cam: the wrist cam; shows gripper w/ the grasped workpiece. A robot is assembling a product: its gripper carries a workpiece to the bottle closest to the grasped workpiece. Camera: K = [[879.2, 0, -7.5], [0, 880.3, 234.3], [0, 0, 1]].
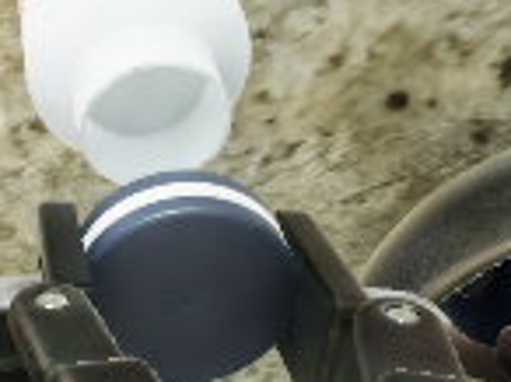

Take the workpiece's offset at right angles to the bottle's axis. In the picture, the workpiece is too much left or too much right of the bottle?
Too much left
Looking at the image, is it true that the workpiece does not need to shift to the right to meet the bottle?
No
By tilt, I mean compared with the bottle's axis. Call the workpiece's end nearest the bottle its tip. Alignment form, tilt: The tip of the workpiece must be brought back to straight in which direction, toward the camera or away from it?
The tip must be brought back 10° toward the camera.
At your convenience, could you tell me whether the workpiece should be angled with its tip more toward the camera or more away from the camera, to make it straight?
Toward
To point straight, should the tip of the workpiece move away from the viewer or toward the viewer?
toward
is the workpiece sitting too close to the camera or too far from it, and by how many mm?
too far from the camera, 10.2 mm
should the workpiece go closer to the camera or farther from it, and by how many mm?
closer to the camera, 10.2 mm
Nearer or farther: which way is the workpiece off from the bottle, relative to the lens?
Farther
